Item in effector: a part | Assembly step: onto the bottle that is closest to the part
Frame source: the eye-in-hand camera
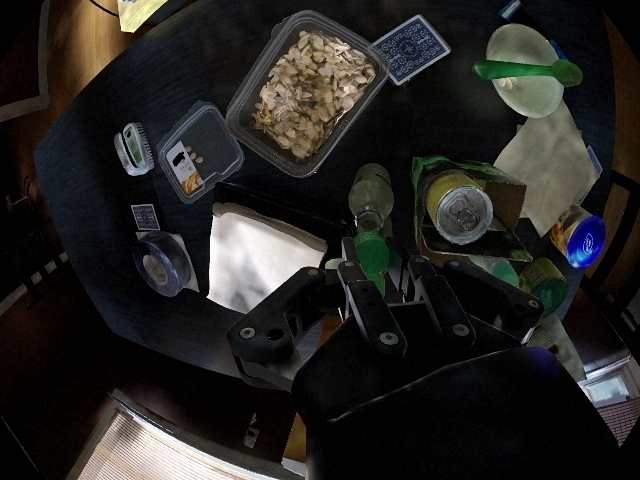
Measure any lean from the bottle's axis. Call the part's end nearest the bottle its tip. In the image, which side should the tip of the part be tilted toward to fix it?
Right

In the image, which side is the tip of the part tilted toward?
Left

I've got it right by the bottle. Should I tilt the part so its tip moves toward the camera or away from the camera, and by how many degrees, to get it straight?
Tip toward the camera, 11°
